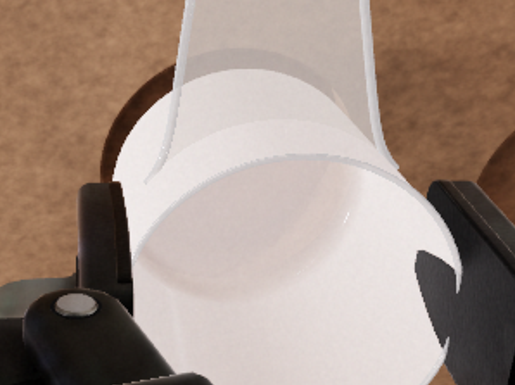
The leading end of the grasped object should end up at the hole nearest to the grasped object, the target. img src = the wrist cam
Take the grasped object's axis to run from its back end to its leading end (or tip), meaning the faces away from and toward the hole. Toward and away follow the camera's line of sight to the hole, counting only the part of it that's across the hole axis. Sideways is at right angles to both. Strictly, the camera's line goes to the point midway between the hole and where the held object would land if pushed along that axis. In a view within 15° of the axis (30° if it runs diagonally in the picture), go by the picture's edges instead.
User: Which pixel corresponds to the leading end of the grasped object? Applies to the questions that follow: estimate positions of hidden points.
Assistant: (234, 184)
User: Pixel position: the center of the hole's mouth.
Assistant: (227, 169)
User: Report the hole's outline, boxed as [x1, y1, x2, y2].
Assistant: [100, 48, 355, 277]
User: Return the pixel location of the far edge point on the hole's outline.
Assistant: (264, 268)
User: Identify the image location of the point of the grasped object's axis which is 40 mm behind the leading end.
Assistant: (277, 289)
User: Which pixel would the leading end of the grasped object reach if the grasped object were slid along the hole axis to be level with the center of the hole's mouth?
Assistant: (229, 169)
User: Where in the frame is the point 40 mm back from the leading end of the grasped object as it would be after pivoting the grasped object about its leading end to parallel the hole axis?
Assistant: (281, 309)
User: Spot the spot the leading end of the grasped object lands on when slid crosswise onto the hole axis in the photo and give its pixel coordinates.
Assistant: (232, 185)
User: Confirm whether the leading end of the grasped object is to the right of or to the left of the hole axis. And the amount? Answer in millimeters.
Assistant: Right, 0.3 mm
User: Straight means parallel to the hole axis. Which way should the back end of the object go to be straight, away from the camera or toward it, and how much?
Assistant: Away from the camera, 5.0 degrees.
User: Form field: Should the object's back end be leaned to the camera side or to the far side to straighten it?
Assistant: The back end should be leaned 5.0° to the far side.
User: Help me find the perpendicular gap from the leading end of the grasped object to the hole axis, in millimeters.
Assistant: 0.3 mm
